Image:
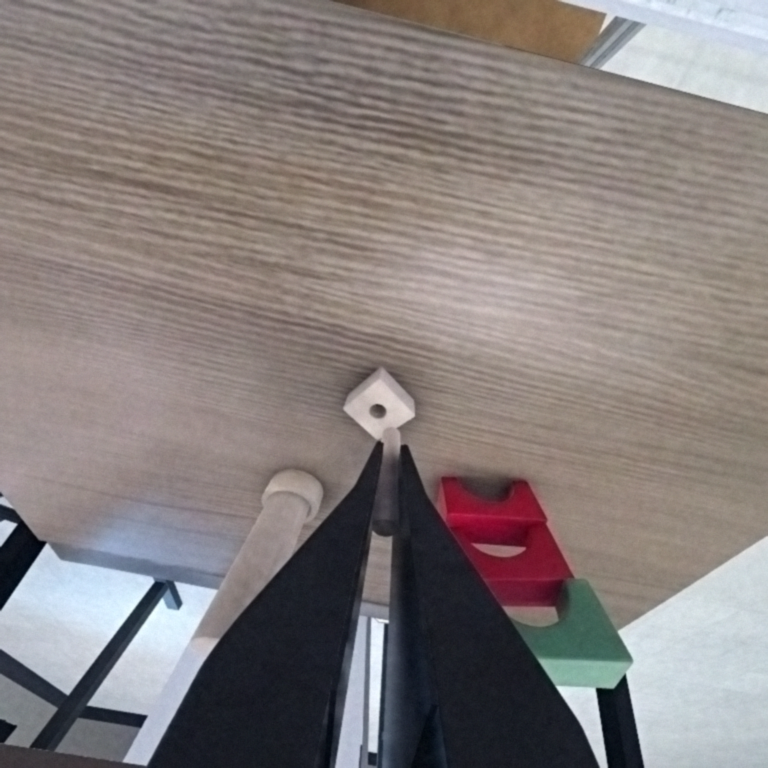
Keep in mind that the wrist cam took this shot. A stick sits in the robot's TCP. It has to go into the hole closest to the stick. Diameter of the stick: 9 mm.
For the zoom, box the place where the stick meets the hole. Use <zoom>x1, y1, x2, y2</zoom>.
<zoom>340, 380, 450, 490</zoom>
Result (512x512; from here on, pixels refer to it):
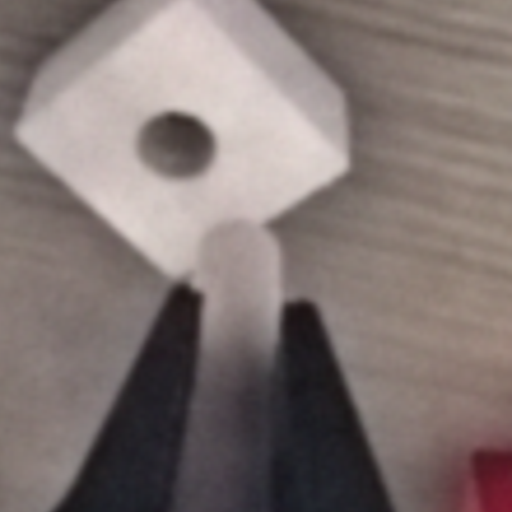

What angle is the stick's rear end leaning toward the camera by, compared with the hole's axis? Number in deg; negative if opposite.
1
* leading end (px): (238, 251)
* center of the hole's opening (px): (175, 148)
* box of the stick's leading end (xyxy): [196, 217, 280, 284]
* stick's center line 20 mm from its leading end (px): (229, 388)
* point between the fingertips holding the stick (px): (240, 349)
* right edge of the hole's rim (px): (215, 153)
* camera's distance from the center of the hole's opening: 13.8 cm
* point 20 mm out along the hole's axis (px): (157, 257)
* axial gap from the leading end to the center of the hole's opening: 16.1 mm
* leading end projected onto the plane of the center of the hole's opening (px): (244, 165)
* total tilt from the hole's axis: 1°
